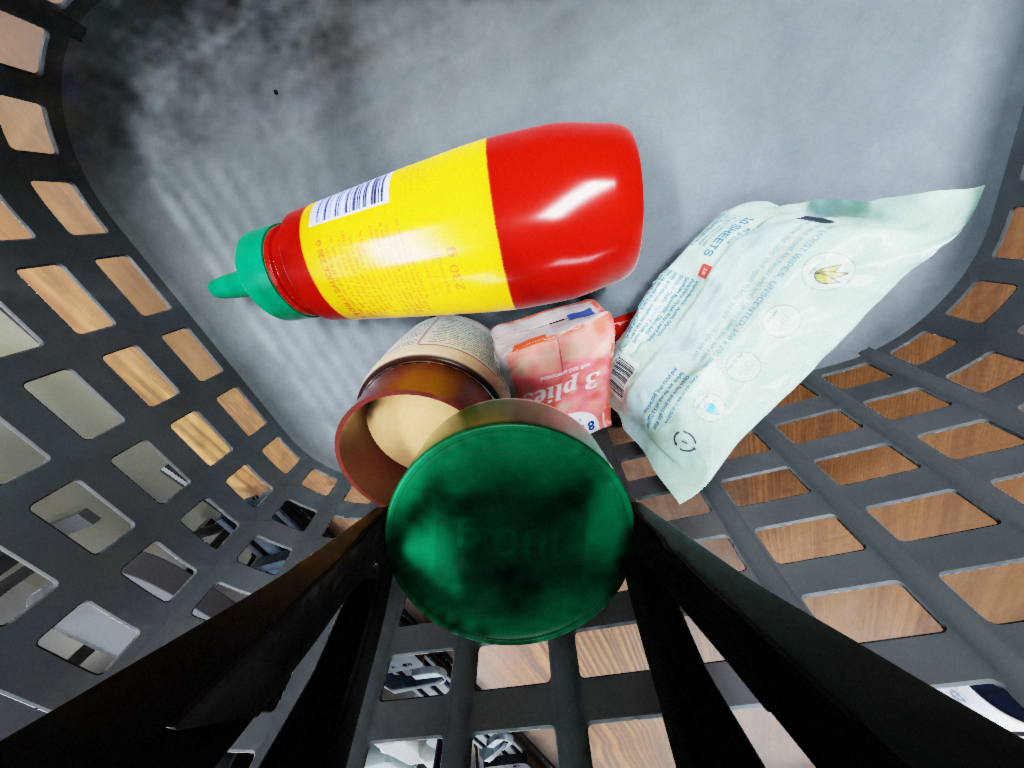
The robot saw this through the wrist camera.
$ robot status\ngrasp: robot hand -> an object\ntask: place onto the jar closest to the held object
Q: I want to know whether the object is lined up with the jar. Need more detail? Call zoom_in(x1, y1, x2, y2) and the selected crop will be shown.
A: zoom_in(230, 238, 760, 768)
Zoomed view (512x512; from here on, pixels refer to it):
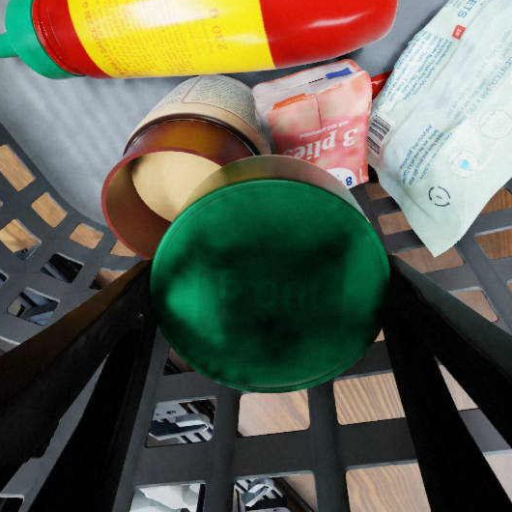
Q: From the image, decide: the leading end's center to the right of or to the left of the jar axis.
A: right
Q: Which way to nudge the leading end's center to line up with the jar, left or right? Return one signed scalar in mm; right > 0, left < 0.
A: -34.5
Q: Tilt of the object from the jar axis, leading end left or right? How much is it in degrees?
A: 2 degrees right
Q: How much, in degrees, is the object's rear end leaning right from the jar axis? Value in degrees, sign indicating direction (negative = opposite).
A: -2
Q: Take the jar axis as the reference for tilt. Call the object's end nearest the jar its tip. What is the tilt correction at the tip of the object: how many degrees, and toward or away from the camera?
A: 16° toward the camera
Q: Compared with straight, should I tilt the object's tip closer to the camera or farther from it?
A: Closer to the camera.
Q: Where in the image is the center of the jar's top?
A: (180, 215)
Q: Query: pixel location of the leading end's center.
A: (271, 248)
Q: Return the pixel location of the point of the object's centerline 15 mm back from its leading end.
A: (270, 274)
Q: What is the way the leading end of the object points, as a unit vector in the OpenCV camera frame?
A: [0.00, -0.20, 0.98]
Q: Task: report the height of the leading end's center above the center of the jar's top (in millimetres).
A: 11.7
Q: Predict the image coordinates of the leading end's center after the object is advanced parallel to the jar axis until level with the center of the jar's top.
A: (271, 225)
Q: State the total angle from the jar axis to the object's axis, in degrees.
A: 16
